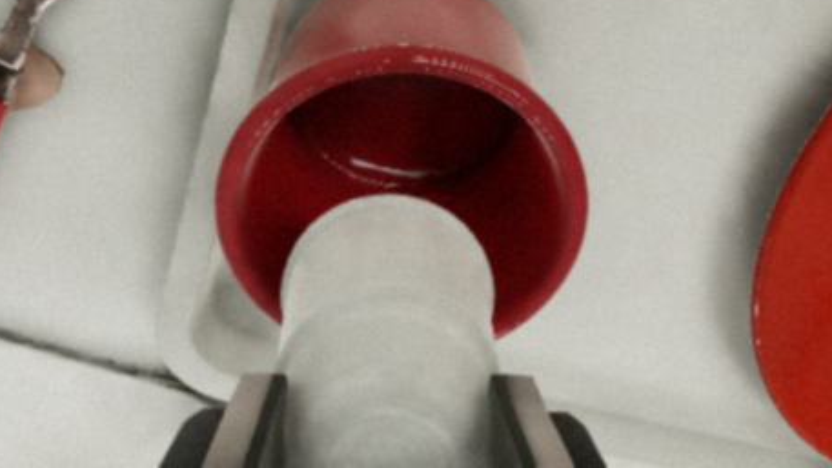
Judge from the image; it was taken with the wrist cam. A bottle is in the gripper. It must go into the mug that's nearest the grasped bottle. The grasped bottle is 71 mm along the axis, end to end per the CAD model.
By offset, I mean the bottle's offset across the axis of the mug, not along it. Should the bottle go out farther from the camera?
Yes

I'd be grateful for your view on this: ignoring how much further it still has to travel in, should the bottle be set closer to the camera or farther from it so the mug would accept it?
farther

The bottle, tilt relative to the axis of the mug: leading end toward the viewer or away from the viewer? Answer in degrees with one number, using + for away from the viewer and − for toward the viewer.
17

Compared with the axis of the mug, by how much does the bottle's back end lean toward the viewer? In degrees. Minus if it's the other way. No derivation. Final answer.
17
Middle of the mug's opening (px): (400, 224)
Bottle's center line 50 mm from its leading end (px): (387, 405)
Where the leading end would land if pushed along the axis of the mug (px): (387, 218)
